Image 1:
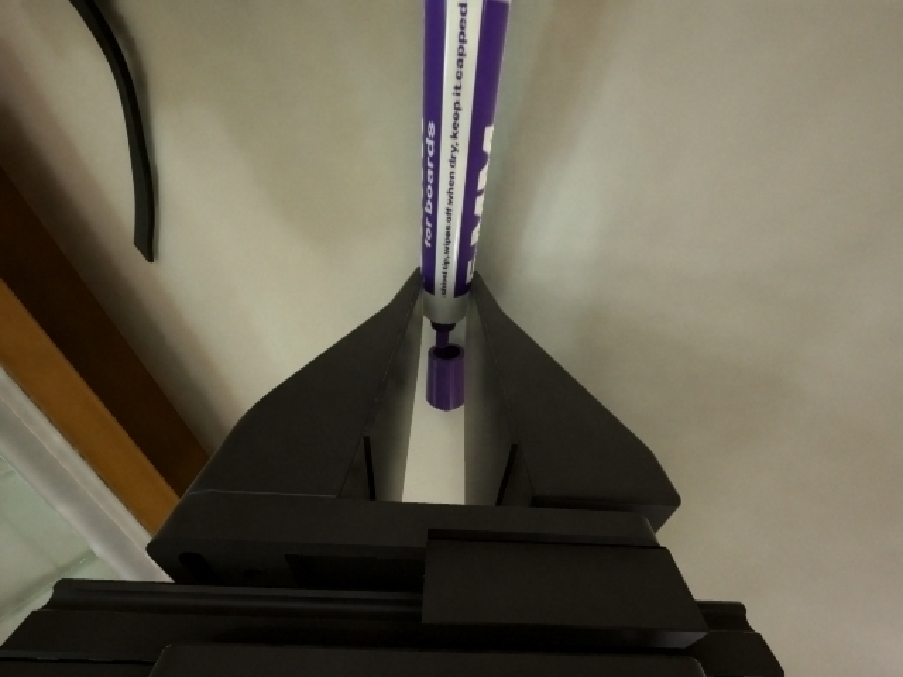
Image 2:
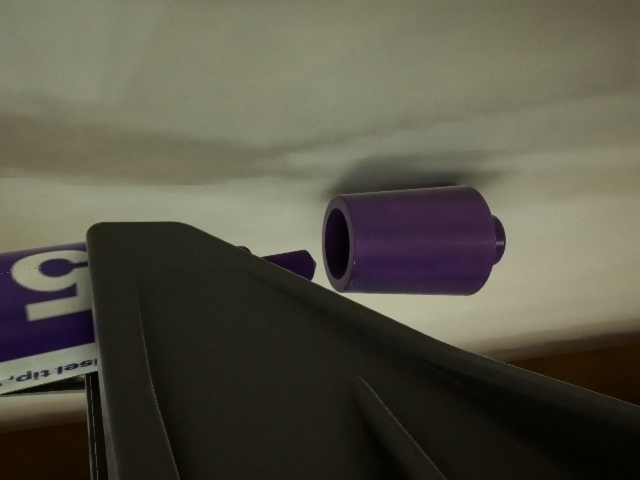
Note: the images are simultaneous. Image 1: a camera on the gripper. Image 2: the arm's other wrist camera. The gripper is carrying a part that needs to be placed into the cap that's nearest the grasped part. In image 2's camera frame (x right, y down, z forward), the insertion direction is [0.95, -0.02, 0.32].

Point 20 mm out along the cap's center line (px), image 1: [446, 306]
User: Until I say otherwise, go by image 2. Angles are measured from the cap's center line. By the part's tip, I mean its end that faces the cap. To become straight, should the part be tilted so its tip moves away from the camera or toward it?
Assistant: It should be tilted so its tip moves toward the camera.
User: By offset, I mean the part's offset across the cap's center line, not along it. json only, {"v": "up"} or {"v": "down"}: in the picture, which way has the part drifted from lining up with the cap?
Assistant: {"v": "down"}
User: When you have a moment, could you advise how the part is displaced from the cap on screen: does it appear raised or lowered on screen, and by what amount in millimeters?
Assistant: Lowered, 3.0 mm
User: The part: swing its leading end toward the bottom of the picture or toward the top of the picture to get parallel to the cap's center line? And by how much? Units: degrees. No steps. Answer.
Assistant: Down, 7.0°
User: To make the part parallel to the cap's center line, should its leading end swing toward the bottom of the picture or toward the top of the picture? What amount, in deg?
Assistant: Down, 7.0°
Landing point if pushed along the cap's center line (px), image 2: [337, 262]
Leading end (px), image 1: [441, 347]
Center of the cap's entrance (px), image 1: [446, 351]
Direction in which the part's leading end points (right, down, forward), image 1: [-0.07, 0.72, 0.69]
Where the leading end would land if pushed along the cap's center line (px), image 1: [441, 354]
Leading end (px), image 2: [316, 263]
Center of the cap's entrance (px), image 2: [336, 244]
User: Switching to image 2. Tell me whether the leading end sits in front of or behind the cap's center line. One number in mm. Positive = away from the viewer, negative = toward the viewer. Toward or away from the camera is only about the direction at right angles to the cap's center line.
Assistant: -0.2
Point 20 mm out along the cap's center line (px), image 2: [208, 247]
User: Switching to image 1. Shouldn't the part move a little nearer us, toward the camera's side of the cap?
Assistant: No
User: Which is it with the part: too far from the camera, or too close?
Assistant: Too close to the camera, 2.1 mm.
